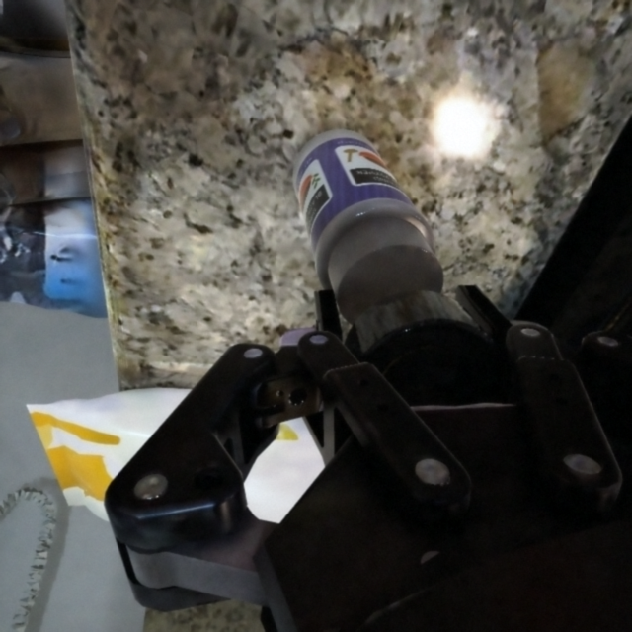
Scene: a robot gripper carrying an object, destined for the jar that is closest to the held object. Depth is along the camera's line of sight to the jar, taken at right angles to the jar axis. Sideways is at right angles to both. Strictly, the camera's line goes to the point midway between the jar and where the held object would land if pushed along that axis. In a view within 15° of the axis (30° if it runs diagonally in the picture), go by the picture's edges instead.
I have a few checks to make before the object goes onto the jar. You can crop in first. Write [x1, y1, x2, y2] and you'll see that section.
[240, 180, 550, 490]
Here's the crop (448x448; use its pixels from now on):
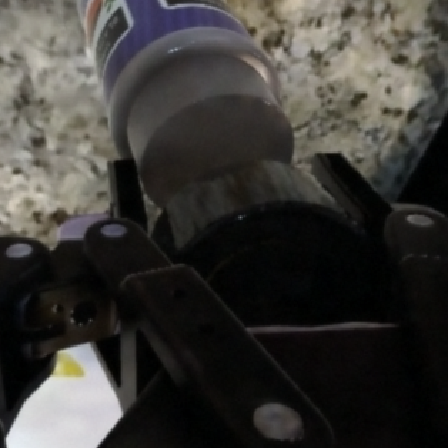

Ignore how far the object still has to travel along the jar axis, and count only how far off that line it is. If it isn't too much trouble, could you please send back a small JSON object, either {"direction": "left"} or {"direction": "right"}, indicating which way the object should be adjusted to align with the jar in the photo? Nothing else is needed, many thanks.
{"direction": "right"}

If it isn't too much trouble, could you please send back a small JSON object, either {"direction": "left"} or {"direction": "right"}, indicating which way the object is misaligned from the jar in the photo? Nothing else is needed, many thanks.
{"direction": "left"}

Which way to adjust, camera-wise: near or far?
Near.

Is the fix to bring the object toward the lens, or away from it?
Toward the lens, 6.9 mm.

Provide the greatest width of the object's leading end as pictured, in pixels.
203 px

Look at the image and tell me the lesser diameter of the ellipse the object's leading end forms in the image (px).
171 px

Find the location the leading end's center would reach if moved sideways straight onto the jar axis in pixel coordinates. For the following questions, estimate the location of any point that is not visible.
(249, 229)

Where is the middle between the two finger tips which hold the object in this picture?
(220, 187)

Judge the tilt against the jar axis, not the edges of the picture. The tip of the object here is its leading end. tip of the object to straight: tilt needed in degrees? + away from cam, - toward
-17°

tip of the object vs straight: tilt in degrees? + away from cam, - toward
+17°

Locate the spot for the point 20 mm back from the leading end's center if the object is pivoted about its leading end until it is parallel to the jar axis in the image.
(277, 323)

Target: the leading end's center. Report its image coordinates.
(247, 253)

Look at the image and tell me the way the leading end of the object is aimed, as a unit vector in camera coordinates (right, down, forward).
[-0.05, -0.41, 0.91]

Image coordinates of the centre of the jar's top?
(218, 162)

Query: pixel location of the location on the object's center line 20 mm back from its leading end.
(271, 303)

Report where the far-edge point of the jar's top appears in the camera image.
(240, 213)

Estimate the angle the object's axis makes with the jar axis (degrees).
17 degrees
